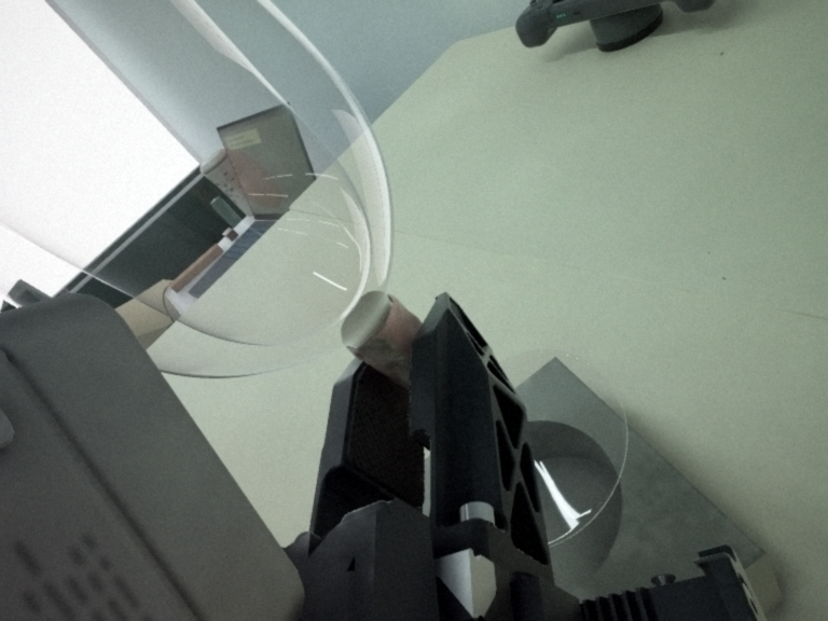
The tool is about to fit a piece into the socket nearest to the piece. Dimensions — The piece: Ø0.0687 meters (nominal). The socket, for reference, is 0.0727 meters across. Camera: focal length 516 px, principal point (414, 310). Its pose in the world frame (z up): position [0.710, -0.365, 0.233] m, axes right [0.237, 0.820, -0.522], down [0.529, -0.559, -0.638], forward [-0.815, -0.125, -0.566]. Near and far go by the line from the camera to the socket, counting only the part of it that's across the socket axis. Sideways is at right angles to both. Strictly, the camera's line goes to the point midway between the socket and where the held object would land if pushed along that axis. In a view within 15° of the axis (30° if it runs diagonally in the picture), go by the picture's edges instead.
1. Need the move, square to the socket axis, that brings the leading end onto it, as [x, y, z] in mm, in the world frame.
[-8.0, -15.3, 0.0]

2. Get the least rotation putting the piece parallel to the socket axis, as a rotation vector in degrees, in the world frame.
[-8, -2, 0]

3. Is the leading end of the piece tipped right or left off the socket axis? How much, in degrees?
8° right

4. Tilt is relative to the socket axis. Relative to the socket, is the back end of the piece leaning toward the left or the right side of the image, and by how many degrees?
Toward the left side, 8 degrees

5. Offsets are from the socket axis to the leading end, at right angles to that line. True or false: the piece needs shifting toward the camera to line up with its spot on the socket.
False

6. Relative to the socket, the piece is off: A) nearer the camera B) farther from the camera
A

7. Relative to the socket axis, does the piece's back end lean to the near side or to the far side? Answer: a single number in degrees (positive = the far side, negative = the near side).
-1

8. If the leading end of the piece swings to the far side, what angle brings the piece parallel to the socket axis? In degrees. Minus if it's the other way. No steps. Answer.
-1

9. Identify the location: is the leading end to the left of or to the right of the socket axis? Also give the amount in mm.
13.4 mm right

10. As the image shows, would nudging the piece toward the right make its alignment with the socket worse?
Yes

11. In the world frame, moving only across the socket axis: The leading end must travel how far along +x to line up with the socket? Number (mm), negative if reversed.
-8.0

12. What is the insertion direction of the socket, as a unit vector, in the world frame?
[0.00, 0.00, -1.00]

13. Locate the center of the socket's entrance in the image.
(526, 501)

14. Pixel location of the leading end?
(523, 441)

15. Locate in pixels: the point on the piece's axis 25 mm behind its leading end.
(482, 410)

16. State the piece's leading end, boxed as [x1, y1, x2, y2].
[439, 351, 628, 552]

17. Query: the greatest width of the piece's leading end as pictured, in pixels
211

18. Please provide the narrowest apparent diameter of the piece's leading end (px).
179

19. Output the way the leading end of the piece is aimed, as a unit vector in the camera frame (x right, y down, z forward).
[0.62, 0.53, 0.58]

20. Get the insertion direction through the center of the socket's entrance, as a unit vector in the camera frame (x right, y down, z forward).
[0.52, 0.64, 0.57]

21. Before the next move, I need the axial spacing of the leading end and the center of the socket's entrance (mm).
43.5

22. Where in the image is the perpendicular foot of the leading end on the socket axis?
(476, 448)

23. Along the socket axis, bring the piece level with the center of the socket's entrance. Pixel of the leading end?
(569, 498)
